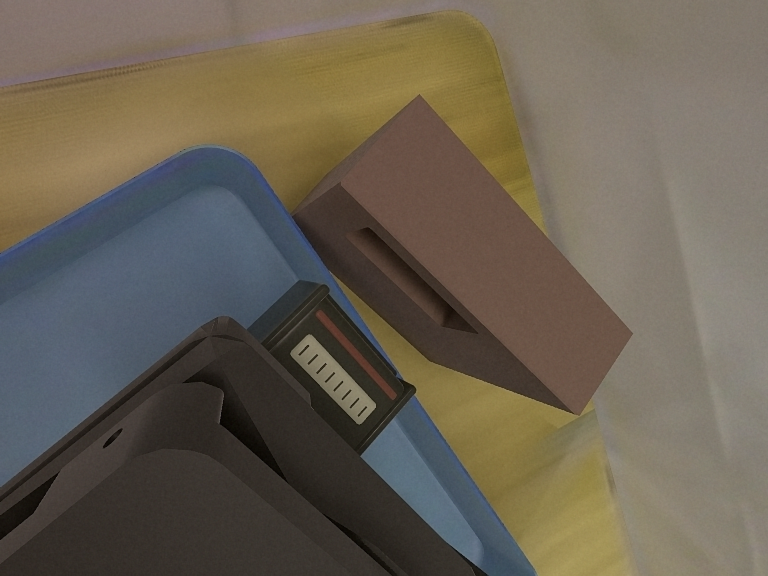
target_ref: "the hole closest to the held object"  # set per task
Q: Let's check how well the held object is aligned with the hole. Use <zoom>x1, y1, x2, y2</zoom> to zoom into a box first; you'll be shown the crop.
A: <zoom>230, 170, 540, 480</zoom>
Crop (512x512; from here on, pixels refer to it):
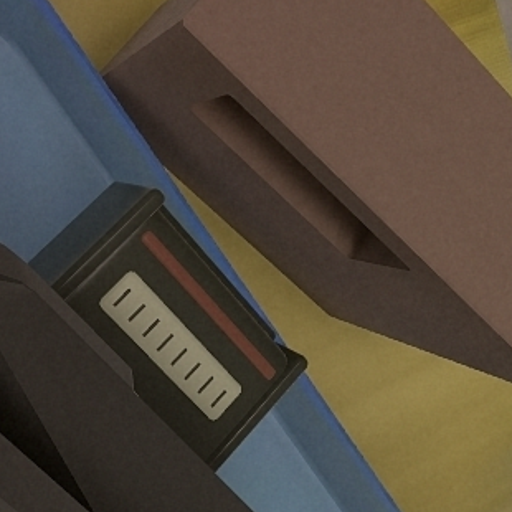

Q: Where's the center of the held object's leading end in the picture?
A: (216, 266)

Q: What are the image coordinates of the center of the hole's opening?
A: (295, 186)

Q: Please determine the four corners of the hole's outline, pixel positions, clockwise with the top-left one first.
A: (186, 106), (228, 93), (412, 271), (347, 258)

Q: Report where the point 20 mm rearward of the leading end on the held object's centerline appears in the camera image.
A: (146, 338)

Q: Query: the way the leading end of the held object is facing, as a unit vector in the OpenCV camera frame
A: [0.67, -0.68, 0.29]

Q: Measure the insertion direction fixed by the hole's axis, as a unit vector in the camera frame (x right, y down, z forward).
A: [0.62, -0.76, 0.22]

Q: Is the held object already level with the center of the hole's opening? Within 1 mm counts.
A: no

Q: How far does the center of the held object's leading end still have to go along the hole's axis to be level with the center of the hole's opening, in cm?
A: 2.3 cm

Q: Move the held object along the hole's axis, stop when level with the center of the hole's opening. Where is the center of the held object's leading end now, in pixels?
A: (286, 179)

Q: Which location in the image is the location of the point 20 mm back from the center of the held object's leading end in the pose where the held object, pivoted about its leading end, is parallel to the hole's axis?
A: (152, 344)

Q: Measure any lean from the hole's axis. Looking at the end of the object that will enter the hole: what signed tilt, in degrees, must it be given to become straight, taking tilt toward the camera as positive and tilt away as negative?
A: 4°

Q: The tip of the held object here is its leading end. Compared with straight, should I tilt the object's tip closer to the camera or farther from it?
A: Closer to the camera.

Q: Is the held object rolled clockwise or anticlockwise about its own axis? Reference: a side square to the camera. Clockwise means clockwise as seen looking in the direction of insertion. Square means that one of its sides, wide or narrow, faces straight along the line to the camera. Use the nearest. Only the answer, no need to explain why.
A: clockwise

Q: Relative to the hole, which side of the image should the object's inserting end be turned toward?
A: Left

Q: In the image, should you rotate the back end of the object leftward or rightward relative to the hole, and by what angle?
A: Rightward, 5°

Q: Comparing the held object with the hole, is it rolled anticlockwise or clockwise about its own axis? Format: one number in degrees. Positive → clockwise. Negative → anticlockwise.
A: 7

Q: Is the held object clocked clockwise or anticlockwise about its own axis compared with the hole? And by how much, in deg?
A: clockwise, 7 degrees

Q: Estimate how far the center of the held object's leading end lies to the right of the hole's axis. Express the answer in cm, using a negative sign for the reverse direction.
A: -0.2

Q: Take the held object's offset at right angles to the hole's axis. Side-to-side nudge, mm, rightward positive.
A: 2 mm
